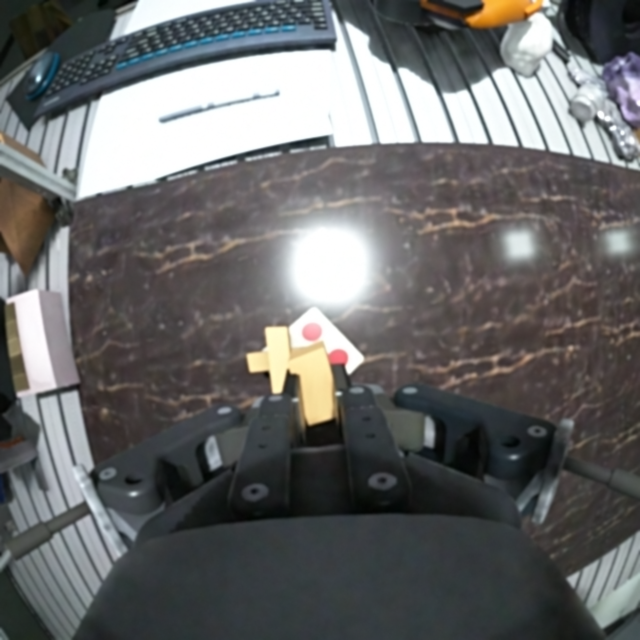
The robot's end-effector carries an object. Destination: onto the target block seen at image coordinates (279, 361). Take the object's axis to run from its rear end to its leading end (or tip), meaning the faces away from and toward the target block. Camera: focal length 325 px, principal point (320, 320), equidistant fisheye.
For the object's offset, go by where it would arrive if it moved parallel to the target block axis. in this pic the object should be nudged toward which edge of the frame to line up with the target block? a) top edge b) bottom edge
a
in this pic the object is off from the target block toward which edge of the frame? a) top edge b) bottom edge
b
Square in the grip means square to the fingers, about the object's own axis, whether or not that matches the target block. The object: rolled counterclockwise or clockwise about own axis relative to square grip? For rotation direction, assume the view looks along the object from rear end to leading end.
counterclockwise
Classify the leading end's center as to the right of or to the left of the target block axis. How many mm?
right, 22.8 mm
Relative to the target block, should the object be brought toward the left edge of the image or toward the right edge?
It should be brought toward the left edge.
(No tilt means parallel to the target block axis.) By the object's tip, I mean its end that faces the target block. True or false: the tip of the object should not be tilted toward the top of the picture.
True
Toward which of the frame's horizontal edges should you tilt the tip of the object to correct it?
Toward the bottom edge
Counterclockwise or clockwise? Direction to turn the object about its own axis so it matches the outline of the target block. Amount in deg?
clockwise, 10°
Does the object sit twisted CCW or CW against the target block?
It sits twisted 10° CCW.
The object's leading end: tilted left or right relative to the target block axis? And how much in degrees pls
0°
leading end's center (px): (316, 376)
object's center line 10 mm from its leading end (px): (316, 384)
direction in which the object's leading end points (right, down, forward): [0.00, -0.22, 0.98]
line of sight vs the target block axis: 10°
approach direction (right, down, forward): [0.01, 0.02, 1.00]
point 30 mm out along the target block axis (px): (272, 367)
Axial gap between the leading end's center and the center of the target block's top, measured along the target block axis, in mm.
Can't tell exactly when looking along the axis: roughly 17 to 38 mm. A look from the side would help.
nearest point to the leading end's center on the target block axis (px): (271, 367)
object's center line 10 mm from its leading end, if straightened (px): (316, 379)
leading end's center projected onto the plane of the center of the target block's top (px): (317, 368)
